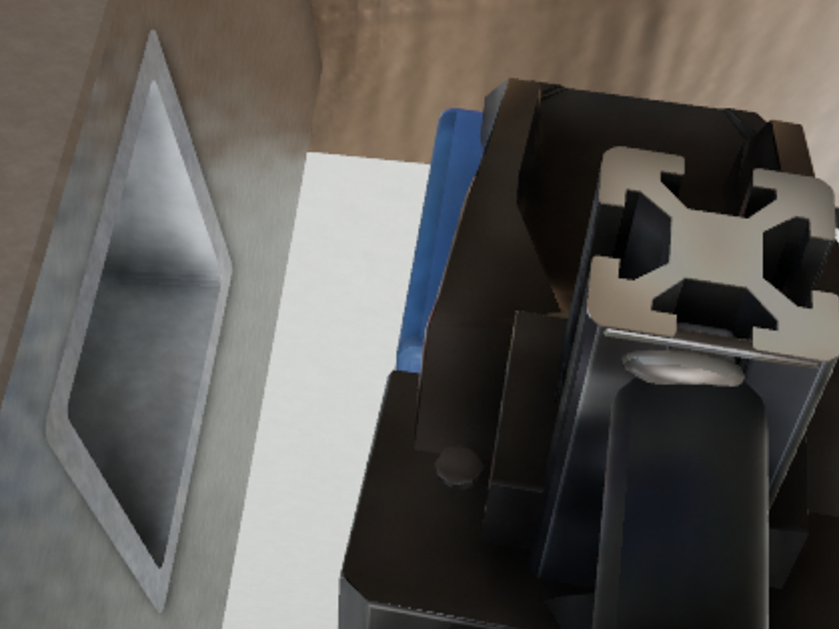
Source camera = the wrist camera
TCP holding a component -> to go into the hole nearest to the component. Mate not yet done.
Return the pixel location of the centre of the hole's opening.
[157, 333]
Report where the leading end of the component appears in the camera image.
[407, 343]
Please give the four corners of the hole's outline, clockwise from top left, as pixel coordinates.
[153, 74], [222, 276], [161, 573], [64, 413]
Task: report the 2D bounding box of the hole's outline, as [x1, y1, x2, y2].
[64, 74, 222, 573]
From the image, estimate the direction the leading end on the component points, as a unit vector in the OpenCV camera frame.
[-0.99, -0.13, -0.04]
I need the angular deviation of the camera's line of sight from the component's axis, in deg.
88°
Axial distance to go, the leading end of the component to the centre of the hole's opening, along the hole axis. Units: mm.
21.5 mm
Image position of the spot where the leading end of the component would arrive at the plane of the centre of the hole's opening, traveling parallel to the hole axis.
[157, 330]
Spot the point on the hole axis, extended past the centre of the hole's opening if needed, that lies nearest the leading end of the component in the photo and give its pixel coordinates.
[407, 345]
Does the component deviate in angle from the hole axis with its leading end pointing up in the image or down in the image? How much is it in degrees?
Up, 5°
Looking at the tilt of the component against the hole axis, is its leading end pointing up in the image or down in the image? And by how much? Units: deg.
Up, 5°
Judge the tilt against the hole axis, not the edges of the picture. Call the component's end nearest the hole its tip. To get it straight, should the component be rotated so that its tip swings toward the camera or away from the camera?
Away from the camera
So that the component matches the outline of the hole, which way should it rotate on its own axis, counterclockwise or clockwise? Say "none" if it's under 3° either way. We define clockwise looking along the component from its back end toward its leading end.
Counterclockwise
